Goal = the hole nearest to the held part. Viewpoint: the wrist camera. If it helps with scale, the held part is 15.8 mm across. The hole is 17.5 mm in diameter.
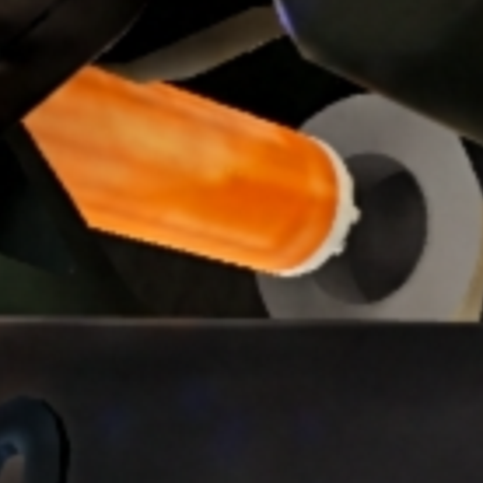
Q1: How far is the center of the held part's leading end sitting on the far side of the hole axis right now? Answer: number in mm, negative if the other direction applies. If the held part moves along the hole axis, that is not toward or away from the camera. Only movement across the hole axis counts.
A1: 5.5
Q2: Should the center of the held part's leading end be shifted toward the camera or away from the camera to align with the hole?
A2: Toward
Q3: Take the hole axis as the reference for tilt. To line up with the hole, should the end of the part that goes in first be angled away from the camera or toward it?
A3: away
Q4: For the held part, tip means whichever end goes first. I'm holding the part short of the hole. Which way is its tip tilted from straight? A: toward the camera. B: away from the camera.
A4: A
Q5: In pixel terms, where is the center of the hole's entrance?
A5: x=363, y=227
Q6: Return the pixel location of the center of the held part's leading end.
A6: x=319, y=212
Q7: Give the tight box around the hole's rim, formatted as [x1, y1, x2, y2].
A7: [301, 152, 427, 305]
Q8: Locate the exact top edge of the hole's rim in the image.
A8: x=384, y=154
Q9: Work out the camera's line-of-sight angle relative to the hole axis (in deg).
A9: 33°
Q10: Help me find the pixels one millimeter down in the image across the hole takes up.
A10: 8.8
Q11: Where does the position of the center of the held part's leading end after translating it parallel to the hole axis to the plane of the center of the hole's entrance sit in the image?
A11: x=326, y=215
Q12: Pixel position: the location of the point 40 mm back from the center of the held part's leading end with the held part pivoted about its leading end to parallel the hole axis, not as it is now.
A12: x=101, y=144
